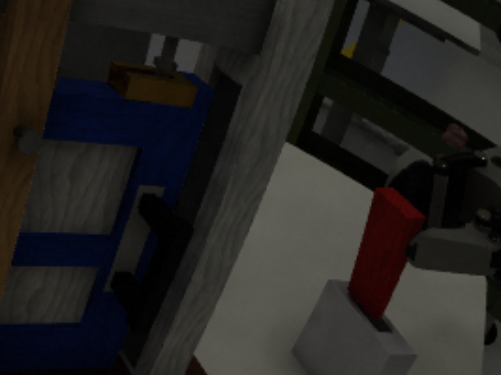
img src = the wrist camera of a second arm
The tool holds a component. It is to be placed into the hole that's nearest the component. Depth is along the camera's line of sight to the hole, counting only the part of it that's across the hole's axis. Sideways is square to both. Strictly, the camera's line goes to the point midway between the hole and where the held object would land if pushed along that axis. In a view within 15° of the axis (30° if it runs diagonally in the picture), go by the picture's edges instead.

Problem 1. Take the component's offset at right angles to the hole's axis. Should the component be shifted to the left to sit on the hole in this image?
No

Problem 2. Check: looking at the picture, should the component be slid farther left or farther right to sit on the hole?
Farther right

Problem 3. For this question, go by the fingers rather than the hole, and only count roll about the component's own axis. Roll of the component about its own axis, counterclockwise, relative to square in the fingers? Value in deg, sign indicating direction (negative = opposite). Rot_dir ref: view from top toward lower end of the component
6

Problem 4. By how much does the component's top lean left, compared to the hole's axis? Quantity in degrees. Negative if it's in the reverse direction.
7

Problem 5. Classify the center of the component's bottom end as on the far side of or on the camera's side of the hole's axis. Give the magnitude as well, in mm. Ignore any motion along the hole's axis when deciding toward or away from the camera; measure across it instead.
Hard to tell from this view: somewhere between 8.0 mm to the camera's side and 3.0 mm to the far side. I'd look again from closer, or from another side.
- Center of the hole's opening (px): (369, 312)
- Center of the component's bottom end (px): (363, 305)
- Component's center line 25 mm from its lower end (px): (377, 269)
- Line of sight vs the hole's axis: 66°
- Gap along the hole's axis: 0.9 mm
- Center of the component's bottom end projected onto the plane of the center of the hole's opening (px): (362, 306)
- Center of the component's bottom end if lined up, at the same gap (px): (370, 311)
